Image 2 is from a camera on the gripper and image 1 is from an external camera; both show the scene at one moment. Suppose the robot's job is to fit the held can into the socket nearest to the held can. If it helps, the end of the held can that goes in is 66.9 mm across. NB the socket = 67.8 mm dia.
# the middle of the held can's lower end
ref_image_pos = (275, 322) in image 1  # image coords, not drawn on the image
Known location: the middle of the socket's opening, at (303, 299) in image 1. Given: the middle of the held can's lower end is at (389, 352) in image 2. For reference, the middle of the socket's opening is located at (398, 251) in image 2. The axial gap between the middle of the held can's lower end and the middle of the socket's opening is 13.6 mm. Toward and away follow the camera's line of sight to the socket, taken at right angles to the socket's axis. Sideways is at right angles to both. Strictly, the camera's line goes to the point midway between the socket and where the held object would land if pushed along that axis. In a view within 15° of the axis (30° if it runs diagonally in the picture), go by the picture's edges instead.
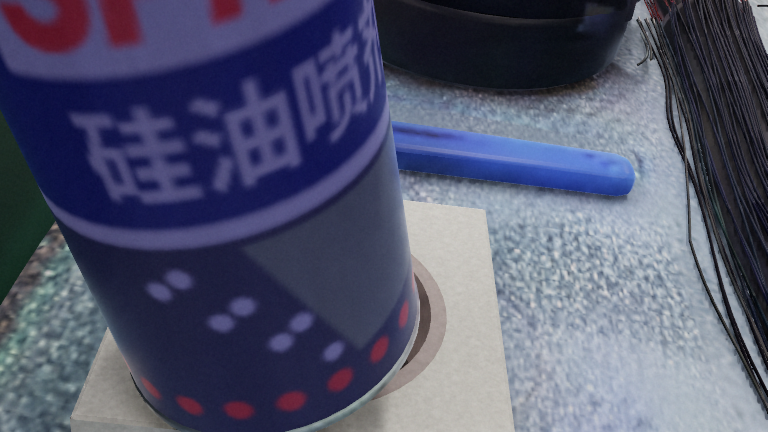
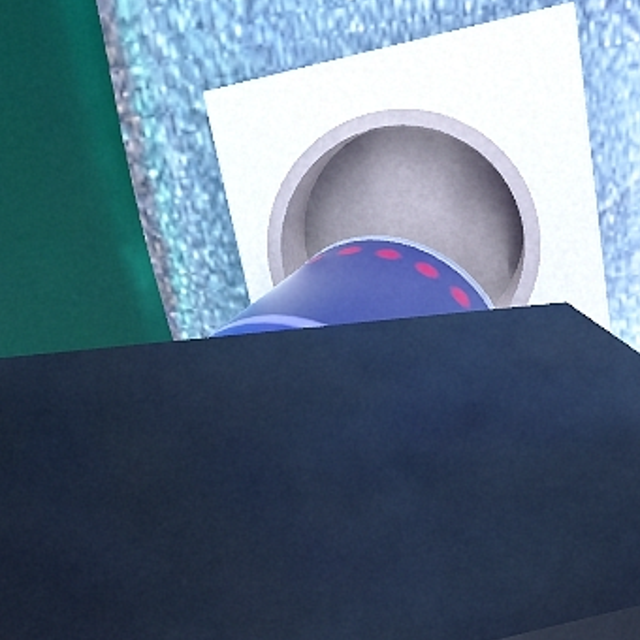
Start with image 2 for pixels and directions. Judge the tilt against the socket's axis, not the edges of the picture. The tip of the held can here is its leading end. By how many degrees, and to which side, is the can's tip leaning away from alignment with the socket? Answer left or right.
8 degrees, right

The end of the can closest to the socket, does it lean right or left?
It leans right.

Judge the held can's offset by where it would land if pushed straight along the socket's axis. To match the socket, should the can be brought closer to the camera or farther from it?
Closer

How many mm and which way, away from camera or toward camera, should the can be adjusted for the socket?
23 mm toward the camera.

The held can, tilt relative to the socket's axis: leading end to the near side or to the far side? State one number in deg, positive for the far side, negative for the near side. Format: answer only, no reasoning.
-14
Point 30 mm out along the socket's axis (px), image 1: (312, 205)
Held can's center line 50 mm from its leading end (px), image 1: (221, 148)
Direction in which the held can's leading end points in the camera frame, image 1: [0.13, 0.75, 0.65]
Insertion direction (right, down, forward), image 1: [-0.13, 0.81, 0.57]
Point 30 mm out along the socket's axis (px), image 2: (382, 274)
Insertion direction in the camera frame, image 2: [0.25, -0.32, 0.91]
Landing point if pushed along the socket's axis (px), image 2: (395, 338)
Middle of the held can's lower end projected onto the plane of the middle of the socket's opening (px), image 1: (272, 364)

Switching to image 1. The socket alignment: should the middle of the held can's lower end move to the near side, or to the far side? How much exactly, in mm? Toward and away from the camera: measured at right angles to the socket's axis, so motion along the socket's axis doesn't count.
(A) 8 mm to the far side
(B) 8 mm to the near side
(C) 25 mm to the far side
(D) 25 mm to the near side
C

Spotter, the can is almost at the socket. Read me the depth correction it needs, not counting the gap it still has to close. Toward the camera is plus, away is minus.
-25 mm
